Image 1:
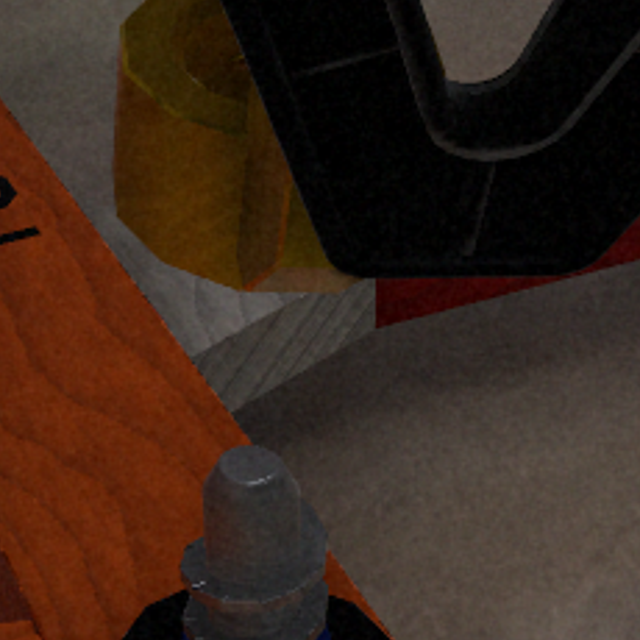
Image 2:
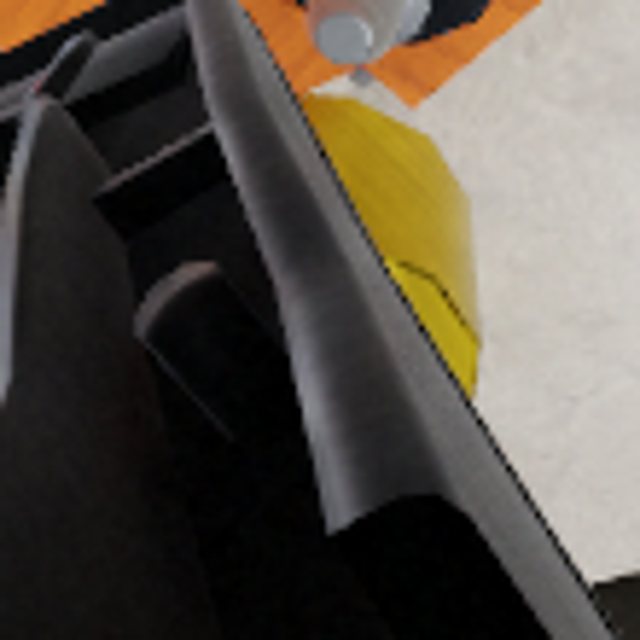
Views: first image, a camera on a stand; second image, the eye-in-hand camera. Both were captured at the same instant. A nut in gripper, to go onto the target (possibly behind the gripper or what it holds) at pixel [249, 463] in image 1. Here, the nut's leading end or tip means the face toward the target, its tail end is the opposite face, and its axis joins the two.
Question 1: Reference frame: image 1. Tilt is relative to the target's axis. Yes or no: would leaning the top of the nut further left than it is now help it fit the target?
yes
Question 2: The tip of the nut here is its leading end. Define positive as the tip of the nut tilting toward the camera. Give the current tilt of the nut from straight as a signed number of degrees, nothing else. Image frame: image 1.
-7
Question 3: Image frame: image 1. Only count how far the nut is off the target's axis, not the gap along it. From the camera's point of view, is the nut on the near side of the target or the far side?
The near side.
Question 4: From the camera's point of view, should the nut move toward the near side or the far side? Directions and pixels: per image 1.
Toward the far side.
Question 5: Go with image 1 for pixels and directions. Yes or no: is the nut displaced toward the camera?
Yes
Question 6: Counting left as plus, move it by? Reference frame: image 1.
1.6 mm
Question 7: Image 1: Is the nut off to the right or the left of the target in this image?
The right
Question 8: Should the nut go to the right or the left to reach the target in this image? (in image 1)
The left
